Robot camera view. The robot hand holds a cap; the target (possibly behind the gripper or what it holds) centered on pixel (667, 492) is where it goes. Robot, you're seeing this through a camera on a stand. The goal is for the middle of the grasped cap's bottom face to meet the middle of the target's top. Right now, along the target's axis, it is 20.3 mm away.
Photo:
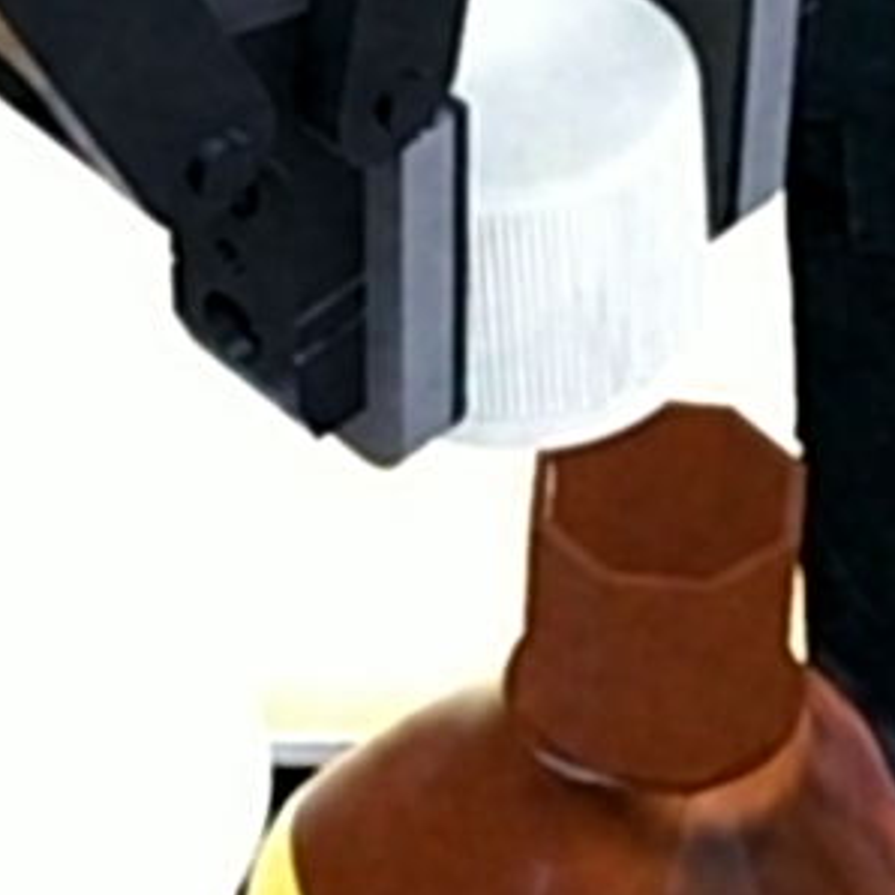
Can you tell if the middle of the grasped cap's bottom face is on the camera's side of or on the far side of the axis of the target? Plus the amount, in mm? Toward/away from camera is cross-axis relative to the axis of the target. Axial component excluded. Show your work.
Lower end at (522,323), target at (667,492)
Gap along the axis ≈ 20.3 mm
Pushed straight on, it lands at (514,509)
Its miss has a component of 26.0 px towards the camera
Scale that way ≈ 8.78 px/mm
Offset = 26.0 / 8.78 = 3.0 mm
=> camera's side, 3.0 mm
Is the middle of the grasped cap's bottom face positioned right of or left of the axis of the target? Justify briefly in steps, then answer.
Lower end at (522,323), target at (667,492)
Gap along the axis ≈ 20.3 mm
Pushed straight on, it lands at (514,509)
Its miss has a component of 152.0 px left
Scale that way ≈ 12.55 px/mm
Offset = 152.0 / 12.55 = 12.1 mm
=> left
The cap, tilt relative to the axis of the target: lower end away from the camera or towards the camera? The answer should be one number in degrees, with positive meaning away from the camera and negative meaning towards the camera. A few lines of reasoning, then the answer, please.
If it were straight, the cap would be seen about 47° from end-on
It's seen about 47° from end-on
Its back end leans 47 - 47 = 0°
=> 0
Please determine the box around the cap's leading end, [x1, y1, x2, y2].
[336, 199, 708, 452]
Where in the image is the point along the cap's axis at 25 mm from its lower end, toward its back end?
(506,79)
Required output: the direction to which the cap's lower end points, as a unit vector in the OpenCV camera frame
[0.03, 0.72, 0.70]
